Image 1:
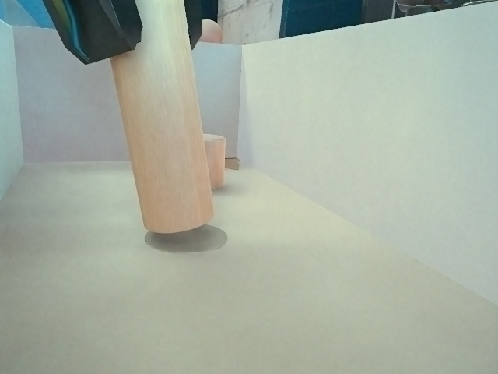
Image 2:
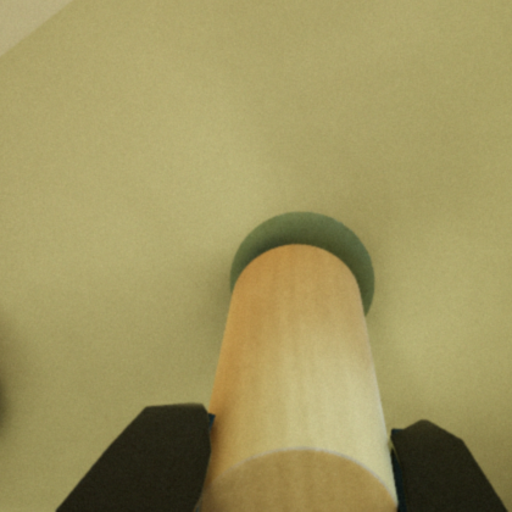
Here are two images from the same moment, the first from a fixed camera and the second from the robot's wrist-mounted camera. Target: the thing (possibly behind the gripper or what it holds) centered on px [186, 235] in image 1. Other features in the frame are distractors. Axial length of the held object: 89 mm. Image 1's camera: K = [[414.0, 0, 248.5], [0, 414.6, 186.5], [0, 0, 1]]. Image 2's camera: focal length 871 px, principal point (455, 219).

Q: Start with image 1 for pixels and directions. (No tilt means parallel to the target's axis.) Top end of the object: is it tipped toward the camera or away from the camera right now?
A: toward

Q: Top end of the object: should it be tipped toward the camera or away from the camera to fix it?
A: away

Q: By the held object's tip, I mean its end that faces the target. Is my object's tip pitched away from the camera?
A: Yes.

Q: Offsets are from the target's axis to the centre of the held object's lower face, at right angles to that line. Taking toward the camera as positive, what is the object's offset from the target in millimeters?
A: -2 mm

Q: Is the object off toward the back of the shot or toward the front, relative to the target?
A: Toward the back

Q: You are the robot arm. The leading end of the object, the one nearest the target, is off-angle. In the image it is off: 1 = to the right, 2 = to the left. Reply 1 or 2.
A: 1

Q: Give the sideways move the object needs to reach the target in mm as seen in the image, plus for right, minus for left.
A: +3 mm

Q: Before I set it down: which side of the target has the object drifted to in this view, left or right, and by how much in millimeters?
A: Left, 3 millimeters

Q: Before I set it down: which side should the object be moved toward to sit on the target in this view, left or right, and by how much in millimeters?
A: Right, 3 millimeters
